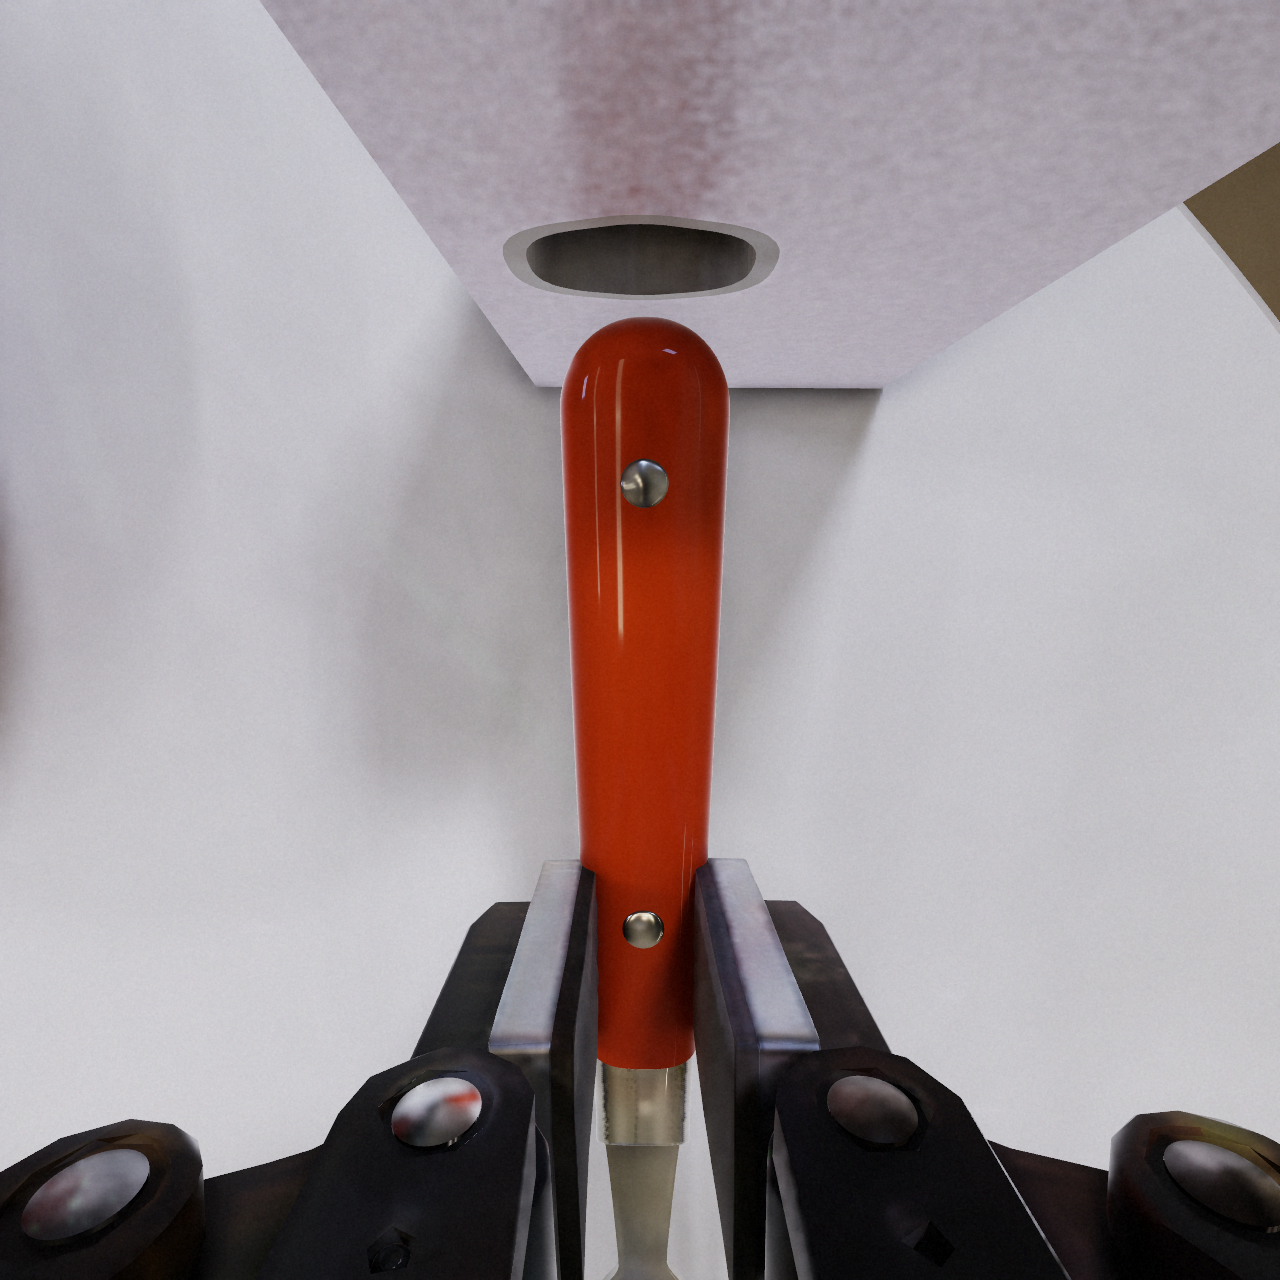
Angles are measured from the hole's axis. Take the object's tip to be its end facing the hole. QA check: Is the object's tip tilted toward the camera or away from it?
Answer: The tip is tilted 4° toward the camera.
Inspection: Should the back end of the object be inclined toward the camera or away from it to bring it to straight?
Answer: The back end should be inclined 4° toward the camera.
